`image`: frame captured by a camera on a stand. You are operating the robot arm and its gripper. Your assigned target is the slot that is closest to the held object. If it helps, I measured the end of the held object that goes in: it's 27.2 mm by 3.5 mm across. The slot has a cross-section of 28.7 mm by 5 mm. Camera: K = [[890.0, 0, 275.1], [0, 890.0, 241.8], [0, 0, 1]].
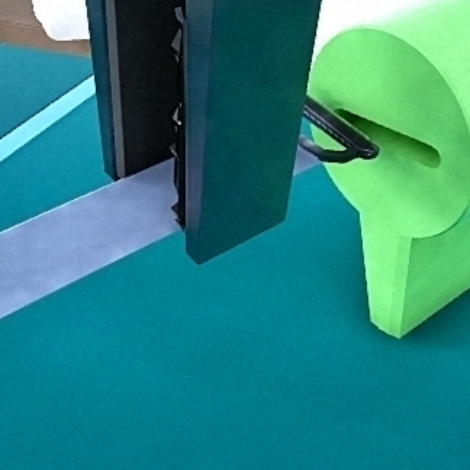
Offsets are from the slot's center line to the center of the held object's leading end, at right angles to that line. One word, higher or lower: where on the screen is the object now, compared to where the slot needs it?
higher

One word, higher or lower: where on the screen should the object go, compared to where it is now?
lower

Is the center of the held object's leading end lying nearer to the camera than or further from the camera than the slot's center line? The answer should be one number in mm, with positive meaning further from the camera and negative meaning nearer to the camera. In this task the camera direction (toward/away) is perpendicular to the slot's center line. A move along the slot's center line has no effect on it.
7.1

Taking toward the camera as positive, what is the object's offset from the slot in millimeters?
-7.1 mm

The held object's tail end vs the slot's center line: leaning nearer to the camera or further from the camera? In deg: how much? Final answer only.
Further, 0.6°

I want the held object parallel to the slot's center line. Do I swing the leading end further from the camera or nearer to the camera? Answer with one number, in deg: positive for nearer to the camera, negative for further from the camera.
-0.6

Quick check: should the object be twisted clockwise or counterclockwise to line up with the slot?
counterclockwise

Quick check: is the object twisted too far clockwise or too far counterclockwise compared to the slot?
clockwise

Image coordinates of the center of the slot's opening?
(384, 137)

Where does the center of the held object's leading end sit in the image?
(335, 117)

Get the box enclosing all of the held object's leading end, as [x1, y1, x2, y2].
[291, 83, 382, 153]

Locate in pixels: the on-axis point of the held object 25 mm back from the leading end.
(242, 164)

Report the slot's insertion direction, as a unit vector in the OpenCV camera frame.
[0.74, -0.43, 0.52]

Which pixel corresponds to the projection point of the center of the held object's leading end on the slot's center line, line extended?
(373, 142)

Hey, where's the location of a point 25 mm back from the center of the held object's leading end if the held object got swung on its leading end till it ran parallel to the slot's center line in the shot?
(243, 163)

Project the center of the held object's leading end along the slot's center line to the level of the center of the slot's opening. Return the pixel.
(346, 112)
